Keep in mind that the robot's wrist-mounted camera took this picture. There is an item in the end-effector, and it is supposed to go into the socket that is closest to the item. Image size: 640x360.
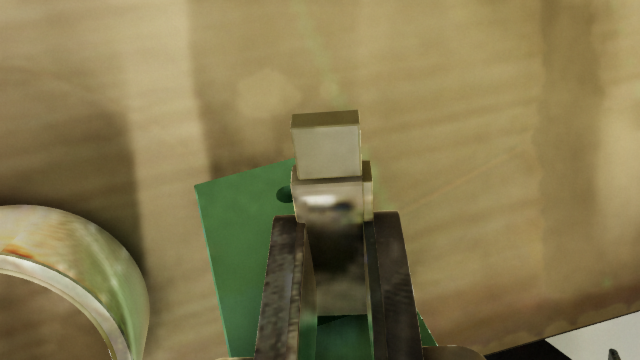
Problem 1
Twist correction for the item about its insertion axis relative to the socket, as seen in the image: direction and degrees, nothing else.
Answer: counterclockwise 19°
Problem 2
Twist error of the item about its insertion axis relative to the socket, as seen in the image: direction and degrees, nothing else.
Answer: clockwise 19°
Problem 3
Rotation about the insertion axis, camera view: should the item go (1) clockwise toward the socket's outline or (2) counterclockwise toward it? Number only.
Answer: 2
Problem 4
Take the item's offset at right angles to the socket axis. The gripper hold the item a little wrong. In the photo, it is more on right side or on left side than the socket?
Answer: Right side
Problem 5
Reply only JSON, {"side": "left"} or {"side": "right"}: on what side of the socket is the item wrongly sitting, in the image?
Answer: {"side": "right"}
